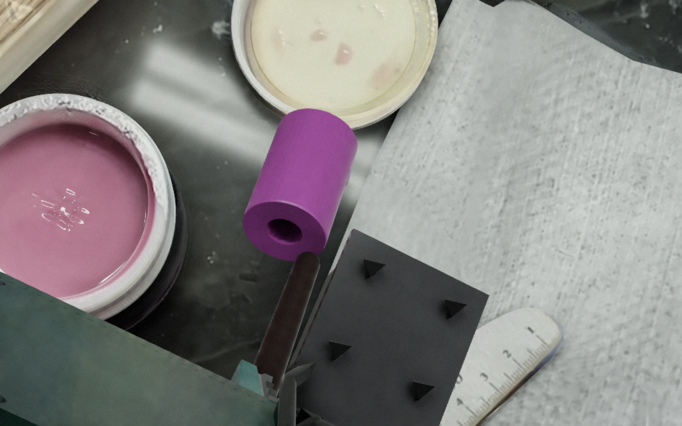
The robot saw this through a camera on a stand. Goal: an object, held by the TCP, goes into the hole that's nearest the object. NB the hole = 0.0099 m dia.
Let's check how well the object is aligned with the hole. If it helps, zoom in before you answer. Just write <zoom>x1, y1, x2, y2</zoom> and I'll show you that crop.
<zoom>240, 170, 400, 330</zoom>
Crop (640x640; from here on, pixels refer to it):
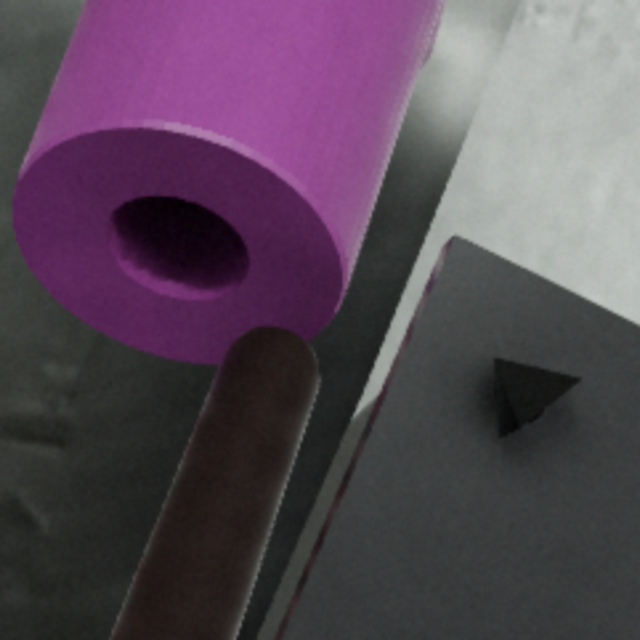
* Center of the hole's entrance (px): [176, 248]
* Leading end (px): [280, 347]
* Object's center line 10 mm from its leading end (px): [239, 458]
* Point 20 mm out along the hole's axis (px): [97, 471]
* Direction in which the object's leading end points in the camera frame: [0.25, -0.70, 0.67]
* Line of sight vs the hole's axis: 50°
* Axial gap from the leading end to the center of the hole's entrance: 6 mm
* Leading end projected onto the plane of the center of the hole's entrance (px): [301, 285]

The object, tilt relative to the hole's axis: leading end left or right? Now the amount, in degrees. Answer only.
1° right

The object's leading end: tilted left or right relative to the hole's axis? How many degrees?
1° right
